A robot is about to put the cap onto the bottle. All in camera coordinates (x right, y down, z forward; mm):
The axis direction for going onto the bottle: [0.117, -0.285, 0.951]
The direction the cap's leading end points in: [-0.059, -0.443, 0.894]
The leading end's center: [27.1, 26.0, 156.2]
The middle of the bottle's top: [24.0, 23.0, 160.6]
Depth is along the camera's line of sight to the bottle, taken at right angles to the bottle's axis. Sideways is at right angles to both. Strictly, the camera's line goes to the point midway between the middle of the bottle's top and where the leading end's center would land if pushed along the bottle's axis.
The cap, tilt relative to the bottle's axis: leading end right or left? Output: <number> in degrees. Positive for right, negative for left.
-9
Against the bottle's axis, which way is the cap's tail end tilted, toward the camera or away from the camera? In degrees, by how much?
Away, 11°
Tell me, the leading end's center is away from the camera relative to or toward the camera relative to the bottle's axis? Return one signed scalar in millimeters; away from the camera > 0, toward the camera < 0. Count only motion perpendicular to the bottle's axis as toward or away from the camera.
2.1
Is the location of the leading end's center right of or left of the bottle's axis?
Right
